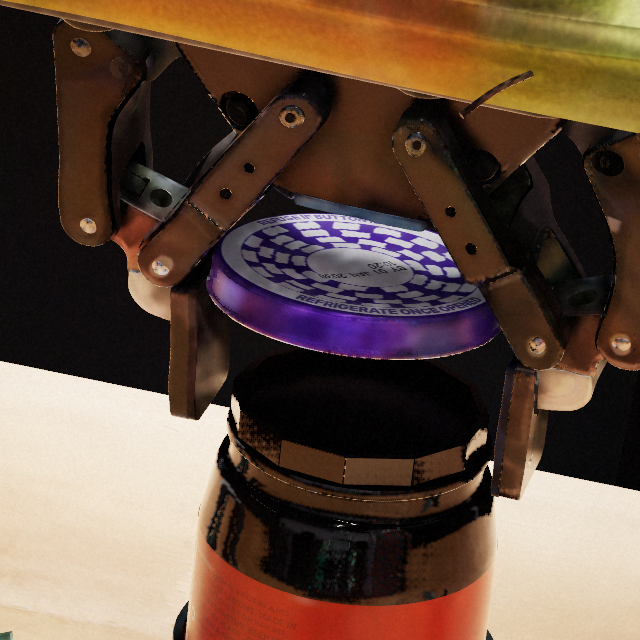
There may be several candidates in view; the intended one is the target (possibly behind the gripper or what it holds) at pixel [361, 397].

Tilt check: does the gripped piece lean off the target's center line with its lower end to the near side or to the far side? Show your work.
If it were straight, the gripped piece would be seen about 65° from end-on
It's seen about 69° from end-on
Its upper end leans 69 - 65 = 4° to the far side, so its lower end points to the near side
=> Near side

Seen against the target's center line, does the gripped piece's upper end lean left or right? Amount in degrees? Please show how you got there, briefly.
Lower end at (355, 301)
10 mm back along its center line: (361, 259)
If it were straight, that would be at (360, 260)
The difference has a component of 0.8 px right
At about 4.52 px/mm, that's 0.8 / 4.52 = 0.2 mm
Its upper end leans asin(0.2 / 10) = 1° that way, so its lower end points left
=> 1° right

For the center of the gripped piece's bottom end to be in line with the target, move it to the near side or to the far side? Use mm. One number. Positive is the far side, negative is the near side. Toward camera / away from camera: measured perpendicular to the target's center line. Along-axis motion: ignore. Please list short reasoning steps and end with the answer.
Lower end at (355, 301), target at (361, 397)
Gap along the axis ≈ 29.4 mm
Pushed straight on, it lands at (342, 417)
Its miss has a component of 22.2 px to the near side
Scale that way ≈ 1.98 px/mm
Offset = 22.2 / 1.98 = 11.2 mm
=> +11.2

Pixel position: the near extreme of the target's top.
(354, 457)

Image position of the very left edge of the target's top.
(234, 382)

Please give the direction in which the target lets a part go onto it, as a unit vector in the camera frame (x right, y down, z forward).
[-0.10, 0.90, 0.43]
